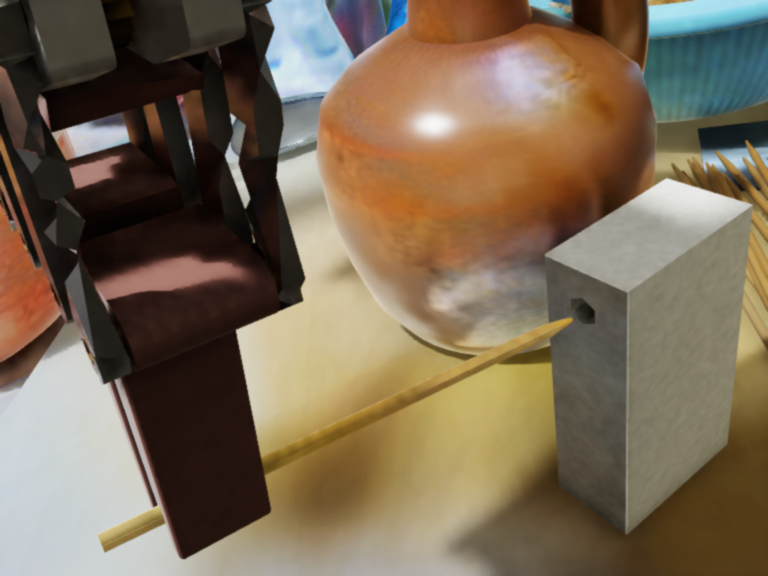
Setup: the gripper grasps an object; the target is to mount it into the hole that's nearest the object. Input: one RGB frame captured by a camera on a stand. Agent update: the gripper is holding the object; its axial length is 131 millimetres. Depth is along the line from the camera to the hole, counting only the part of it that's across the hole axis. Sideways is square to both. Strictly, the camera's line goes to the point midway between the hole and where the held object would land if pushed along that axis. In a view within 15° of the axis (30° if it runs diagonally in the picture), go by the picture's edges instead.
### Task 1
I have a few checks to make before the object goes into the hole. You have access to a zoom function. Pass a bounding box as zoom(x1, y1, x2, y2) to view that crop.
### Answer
zoom(480, 290, 610, 420)
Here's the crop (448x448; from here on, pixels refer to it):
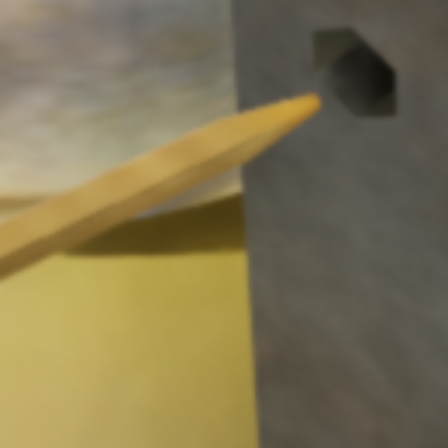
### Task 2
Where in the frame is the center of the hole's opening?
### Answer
(354, 73)
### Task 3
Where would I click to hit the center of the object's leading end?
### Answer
(314, 101)
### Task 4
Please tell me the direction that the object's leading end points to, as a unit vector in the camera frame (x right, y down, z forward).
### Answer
[0.83, -0.32, 0.45]
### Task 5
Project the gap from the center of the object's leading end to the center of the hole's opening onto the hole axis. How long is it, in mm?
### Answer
5.4 mm
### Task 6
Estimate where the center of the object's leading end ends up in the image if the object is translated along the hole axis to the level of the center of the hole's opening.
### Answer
(359, 70)
